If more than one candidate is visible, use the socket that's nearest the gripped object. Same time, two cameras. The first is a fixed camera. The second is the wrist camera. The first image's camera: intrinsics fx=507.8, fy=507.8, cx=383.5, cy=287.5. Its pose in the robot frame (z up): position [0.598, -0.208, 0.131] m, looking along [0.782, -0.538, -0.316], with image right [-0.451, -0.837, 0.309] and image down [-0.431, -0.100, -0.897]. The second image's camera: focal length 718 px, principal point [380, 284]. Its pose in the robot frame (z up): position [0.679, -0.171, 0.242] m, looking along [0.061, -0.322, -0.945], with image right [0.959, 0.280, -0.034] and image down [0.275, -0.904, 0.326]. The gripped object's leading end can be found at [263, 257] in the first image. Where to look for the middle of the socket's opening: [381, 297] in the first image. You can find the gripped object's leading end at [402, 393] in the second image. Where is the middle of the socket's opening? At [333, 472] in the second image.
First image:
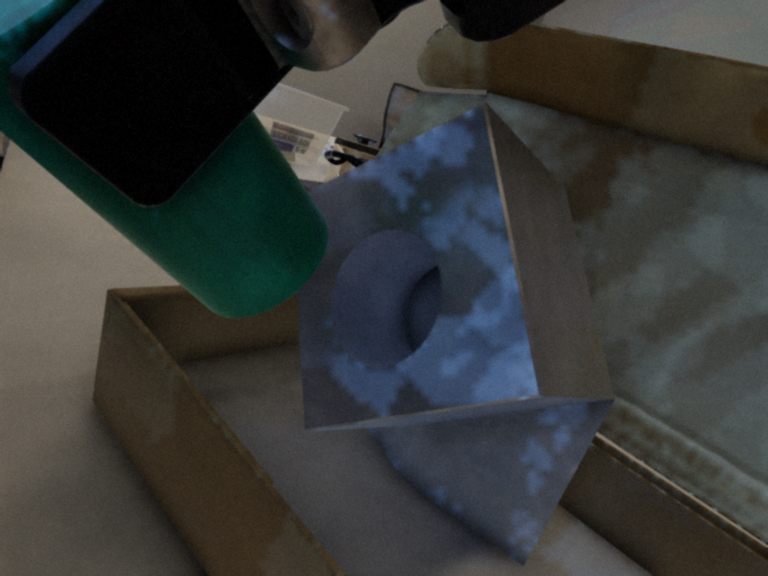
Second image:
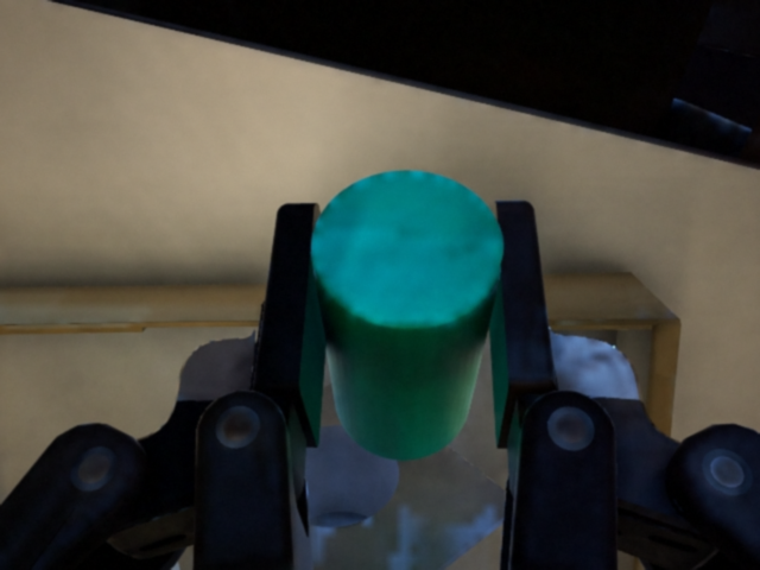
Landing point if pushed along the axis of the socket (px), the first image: [333, 277]
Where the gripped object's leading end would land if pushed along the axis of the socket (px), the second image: [401, 465]
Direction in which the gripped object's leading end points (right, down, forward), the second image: [0.01, 0.53, 0.85]
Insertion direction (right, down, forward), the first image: [0.59, 0.18, 0.79]
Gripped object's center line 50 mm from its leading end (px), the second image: [407, 275]
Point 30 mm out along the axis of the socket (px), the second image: [327, 376]
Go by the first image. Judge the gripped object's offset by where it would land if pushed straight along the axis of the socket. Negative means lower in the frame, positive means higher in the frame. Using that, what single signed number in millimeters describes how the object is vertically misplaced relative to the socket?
+1 mm
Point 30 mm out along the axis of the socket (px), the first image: [287, 271]
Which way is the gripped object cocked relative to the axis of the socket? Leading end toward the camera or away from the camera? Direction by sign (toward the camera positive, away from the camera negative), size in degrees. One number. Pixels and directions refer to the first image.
-6
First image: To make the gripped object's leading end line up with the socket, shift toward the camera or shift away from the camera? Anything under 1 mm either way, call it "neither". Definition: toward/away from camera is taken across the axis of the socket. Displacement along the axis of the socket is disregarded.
Toward
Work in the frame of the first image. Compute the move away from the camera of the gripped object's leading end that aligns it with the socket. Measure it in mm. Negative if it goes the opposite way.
-17
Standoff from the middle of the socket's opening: 23 mm
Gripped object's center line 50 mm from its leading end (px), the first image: [83, 50]
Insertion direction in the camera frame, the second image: [0.01, 0.85, 0.53]
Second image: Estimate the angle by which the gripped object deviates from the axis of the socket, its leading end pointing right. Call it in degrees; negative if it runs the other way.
1
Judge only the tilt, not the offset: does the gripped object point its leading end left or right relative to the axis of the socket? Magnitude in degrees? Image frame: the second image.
Right, 1 degree
